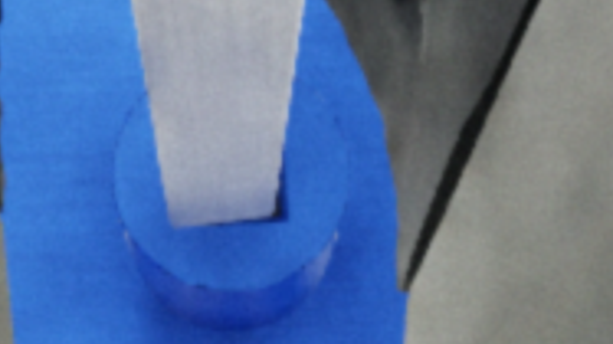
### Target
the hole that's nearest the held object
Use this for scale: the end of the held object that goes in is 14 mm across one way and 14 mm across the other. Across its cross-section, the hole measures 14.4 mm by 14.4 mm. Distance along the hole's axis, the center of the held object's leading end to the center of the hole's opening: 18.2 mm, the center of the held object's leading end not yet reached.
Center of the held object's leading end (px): [216, 173]
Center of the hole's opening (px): [230, 170]
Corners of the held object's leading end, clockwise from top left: [159, 130], [259, 117], [274, 216], [170, 229]
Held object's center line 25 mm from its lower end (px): [214, 120]
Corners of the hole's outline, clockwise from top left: [178, 124], [278, 120], [284, 218], [182, 222]
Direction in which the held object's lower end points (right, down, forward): [0.03, 0.35, 0.94]
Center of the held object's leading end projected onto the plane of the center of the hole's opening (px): [217, 204]
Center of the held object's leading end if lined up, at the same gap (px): [230, 137]

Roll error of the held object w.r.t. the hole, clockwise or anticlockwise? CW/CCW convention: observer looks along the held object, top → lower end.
Anticlockwise

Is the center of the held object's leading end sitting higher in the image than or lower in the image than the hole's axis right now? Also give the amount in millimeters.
Lower, 5.0 mm

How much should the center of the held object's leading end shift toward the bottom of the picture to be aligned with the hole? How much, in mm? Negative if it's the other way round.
-5.0

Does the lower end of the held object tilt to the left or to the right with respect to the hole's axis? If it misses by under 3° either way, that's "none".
none

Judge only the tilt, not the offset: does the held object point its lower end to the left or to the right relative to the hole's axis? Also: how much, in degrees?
0°
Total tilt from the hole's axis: 0°
